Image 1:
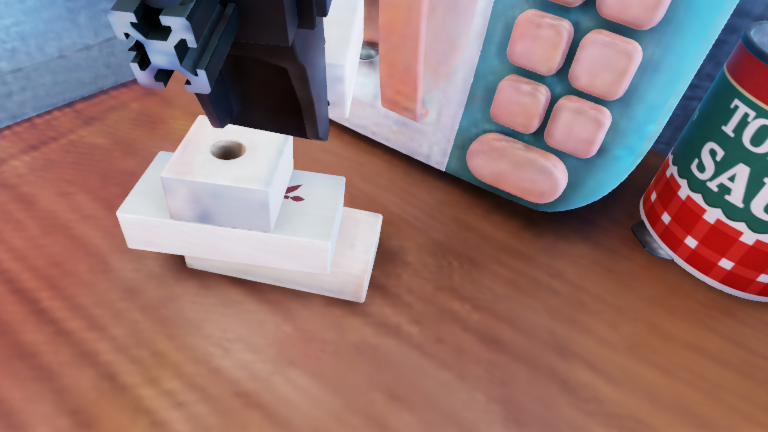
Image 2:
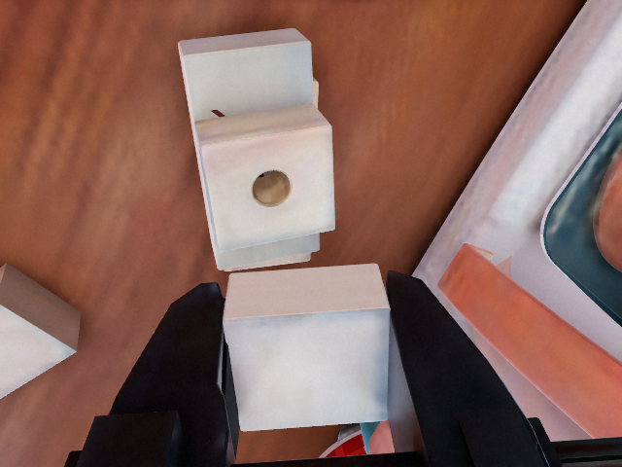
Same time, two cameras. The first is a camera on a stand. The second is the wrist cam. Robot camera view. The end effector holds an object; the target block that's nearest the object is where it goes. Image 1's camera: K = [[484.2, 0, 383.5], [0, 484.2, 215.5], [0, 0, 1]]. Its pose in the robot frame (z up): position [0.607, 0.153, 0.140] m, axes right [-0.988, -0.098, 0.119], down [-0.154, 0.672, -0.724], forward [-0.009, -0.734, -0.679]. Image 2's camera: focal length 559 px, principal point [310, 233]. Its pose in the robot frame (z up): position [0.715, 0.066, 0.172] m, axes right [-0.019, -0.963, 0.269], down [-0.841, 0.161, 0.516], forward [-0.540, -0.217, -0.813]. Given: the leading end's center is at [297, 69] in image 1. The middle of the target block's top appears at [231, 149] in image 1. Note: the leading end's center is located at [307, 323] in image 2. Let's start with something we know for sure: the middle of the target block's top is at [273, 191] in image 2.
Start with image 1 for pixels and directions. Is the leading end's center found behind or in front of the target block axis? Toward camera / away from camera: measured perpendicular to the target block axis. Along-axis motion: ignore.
In front
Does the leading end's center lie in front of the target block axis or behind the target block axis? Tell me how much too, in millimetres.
In front, 5 mm
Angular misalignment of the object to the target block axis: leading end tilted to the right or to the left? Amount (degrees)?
Right, 7°
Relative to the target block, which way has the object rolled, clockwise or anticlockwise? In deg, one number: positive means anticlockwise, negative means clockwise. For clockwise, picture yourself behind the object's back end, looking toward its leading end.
-1
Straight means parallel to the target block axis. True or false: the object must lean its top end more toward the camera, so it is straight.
False
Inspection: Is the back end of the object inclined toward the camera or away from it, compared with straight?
The back end is inclined 11° toward the camera.
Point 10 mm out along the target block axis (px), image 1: [228, 118]
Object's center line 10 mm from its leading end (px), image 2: [309, 355]
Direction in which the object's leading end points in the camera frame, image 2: [-0.05, -0.50, 0.87]
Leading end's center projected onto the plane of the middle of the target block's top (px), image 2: [279, 255]
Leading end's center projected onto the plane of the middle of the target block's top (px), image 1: [297, 158]
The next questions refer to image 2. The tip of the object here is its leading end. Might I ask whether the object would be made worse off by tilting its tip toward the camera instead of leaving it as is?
No
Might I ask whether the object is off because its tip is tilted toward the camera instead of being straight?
No
